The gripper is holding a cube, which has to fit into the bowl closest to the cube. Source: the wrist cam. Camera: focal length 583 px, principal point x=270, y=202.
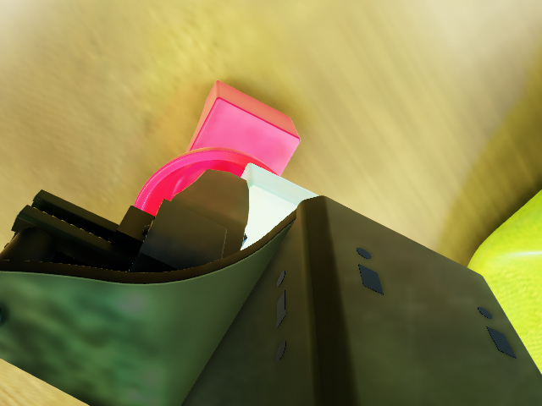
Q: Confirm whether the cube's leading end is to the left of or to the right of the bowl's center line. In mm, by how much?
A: 14 mm right

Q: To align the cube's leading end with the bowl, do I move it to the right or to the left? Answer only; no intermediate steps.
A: left

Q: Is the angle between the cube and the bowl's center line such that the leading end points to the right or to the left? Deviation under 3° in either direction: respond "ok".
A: ok

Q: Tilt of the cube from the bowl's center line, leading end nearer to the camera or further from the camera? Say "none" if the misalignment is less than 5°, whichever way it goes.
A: further

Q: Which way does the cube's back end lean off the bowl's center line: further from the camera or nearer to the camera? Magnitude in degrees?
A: 7° nearer

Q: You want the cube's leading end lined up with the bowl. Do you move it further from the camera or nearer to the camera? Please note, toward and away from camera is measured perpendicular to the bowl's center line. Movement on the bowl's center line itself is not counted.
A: further

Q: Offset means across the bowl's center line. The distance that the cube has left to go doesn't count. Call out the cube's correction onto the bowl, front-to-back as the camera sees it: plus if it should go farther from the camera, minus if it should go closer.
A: +4 mm

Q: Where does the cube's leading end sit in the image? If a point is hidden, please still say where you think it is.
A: x=267, y=217

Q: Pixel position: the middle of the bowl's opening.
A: x=216, y=231

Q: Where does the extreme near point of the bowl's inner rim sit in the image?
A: x=207, y=160

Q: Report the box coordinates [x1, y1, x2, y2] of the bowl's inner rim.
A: [139, 160, 291, 296]

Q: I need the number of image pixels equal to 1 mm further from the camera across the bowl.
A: 3.2

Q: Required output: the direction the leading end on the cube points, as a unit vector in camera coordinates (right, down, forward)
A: [-0.06, -0.28, 0.96]

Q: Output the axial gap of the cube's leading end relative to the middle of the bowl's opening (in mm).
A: 3

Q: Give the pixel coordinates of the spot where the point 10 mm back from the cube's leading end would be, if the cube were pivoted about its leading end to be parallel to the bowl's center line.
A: x=270, y=233

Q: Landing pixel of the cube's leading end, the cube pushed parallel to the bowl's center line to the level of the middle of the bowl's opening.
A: x=266, y=212

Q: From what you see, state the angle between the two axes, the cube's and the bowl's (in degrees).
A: 7
